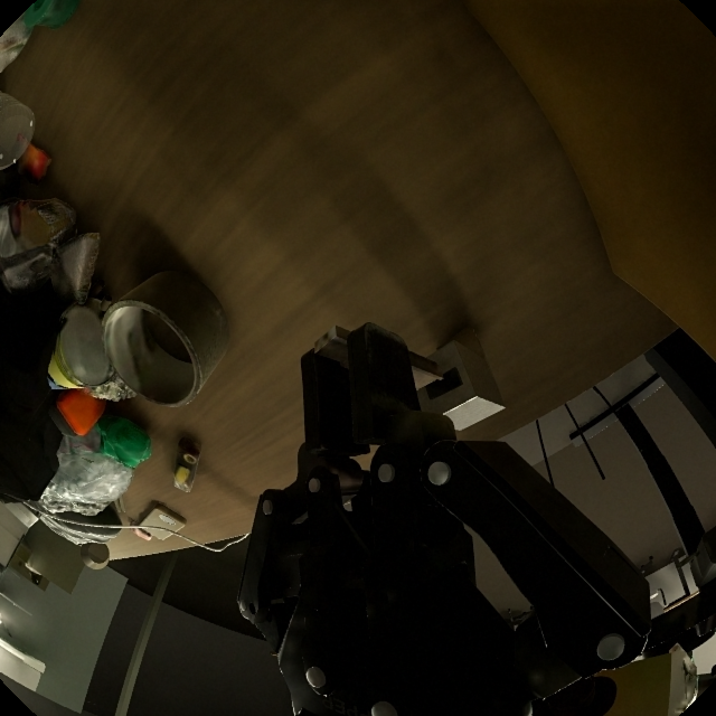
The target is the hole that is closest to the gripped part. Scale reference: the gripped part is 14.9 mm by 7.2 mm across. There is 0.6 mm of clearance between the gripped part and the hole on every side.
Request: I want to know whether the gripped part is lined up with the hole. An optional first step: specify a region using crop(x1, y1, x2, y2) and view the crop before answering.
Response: crop(320, 300, 510, 490)
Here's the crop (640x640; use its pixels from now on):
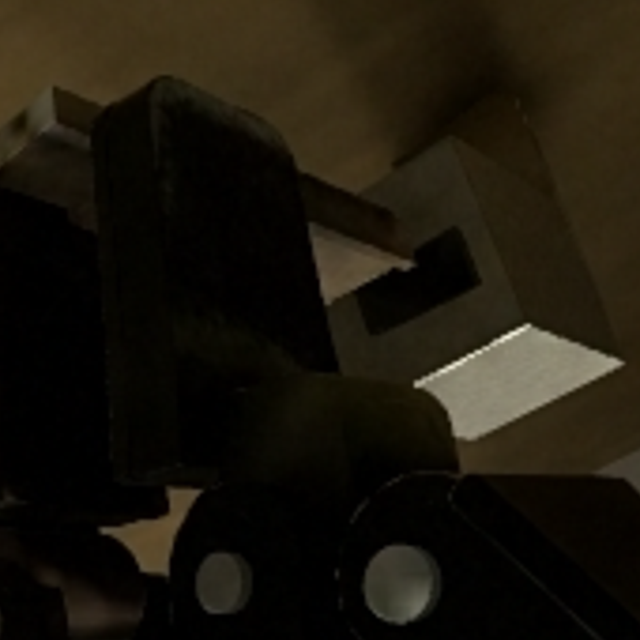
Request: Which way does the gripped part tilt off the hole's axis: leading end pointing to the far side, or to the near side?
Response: near side
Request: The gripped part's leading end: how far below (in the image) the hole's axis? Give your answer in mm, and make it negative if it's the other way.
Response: -0.1
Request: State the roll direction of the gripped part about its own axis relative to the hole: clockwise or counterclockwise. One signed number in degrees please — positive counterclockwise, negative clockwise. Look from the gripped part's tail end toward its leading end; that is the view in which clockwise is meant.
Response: -4.4
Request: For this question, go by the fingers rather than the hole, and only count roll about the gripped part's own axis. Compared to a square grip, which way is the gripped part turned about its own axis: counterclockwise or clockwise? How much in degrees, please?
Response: counterclockwise, 0.8°
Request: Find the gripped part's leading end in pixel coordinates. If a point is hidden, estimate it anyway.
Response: (364, 264)
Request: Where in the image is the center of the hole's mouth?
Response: (415, 284)
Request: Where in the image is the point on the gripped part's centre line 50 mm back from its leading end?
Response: (45, 144)
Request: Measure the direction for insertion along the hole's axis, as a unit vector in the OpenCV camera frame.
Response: [0.68, 0.24, 0.69]
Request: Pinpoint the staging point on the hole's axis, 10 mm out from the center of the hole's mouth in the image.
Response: (377, 270)
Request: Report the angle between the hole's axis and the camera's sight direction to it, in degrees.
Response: 30.9°
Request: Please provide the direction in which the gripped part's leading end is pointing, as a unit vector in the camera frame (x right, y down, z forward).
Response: [0.75, 0.27, 0.60]
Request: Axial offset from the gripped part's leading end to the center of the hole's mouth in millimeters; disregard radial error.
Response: 13.4 mm
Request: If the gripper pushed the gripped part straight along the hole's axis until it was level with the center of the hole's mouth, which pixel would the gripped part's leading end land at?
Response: (415, 283)
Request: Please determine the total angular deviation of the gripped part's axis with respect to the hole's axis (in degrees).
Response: 6.7°
